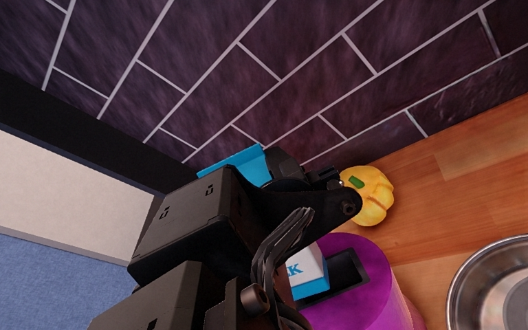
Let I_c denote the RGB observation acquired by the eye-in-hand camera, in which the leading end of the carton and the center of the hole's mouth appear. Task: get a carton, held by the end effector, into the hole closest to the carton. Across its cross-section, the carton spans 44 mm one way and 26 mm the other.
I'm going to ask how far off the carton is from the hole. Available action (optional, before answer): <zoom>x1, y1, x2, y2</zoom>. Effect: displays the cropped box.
<zoom>180, 90, 420, 330</zoom>
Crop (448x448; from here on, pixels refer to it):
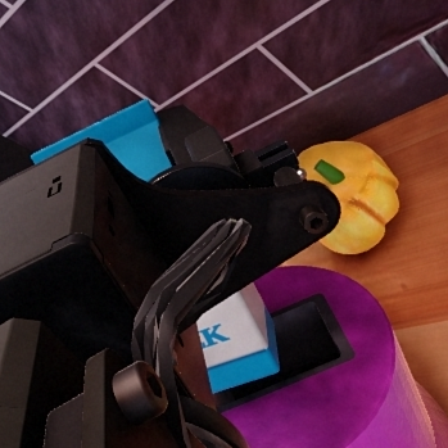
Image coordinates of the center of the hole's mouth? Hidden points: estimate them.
(267, 351)
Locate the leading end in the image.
(218, 366)
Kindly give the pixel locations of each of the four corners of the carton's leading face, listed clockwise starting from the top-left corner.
(166, 359), (275, 322), (281, 374), (157, 413)
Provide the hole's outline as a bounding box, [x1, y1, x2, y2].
[203, 300, 342, 408]
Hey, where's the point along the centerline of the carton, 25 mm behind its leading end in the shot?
(186, 307)
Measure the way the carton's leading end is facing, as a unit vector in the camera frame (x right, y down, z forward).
[0.46, 0.87, 0.18]
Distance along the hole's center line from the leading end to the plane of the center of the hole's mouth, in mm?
5 mm
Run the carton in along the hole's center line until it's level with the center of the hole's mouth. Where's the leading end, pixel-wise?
(224, 375)
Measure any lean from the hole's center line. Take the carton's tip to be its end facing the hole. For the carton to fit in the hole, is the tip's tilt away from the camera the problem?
No
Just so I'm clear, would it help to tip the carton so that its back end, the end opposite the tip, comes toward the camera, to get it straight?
Yes
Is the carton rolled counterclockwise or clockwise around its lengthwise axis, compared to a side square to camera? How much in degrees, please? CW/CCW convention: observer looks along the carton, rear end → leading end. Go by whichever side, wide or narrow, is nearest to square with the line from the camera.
Clockwise, 21°
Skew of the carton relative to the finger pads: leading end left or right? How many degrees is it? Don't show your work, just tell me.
0°
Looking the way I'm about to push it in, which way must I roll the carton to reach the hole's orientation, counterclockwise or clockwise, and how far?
Counterclockwise, 7°.
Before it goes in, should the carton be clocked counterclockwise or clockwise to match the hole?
counterclockwise
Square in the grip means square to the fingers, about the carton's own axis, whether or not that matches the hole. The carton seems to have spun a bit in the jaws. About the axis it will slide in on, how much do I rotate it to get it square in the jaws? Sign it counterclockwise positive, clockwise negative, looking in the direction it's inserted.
9°
